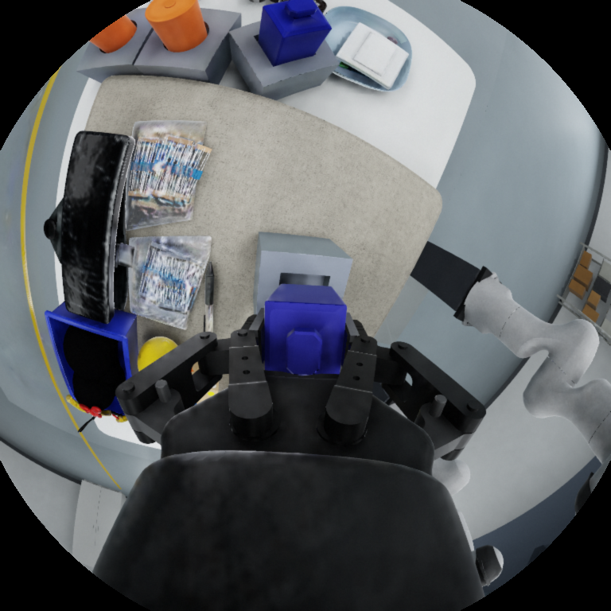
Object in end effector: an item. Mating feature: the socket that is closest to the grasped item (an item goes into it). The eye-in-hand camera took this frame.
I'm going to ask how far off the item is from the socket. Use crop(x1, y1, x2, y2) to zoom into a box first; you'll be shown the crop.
crop(240, 220, 440, 420)
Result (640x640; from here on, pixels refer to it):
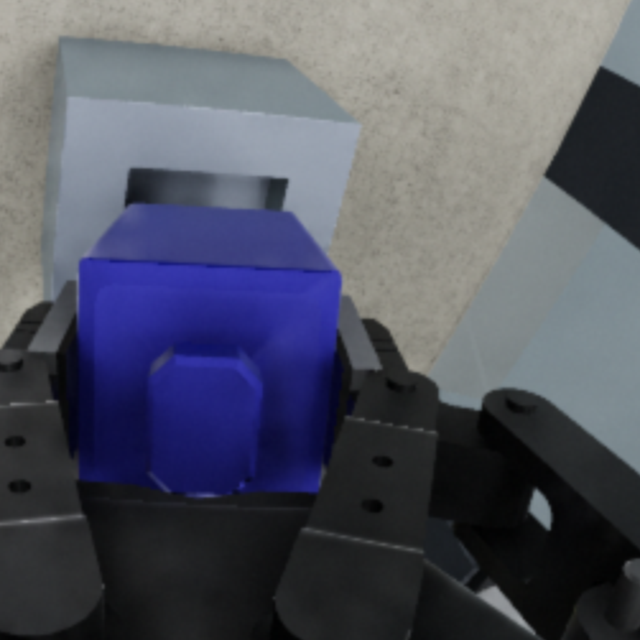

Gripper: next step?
Tilt the item's rear end 5 deg to the right and 23 deg further from the camera, pivoting on its leading end. Roll it 4 deg clockwise, as seen from its rear end. Shift the item 2 mm to the right and 5 mm further from the camera. Then guide it straight in.

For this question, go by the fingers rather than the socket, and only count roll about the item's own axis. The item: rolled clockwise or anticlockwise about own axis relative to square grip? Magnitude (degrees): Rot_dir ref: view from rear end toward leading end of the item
0 deg

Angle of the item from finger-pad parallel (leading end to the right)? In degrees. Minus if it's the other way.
-1
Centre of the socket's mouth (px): (198, 245)
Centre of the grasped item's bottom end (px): (207, 287)
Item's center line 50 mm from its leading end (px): (205, 343)
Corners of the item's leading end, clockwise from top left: (128, 202), (294, 211), (282, 369), (123, 360)
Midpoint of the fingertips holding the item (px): (206, 340)
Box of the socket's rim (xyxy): [111, 166, 289, 313]
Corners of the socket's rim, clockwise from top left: (128, 166), (289, 177), (258, 313), (111, 311)
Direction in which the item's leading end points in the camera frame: [0.01, -0.21, 0.98]
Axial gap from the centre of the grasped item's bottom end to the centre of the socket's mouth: 31 mm
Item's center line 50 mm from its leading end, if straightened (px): (256, 407)
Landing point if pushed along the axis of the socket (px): (185, 234)
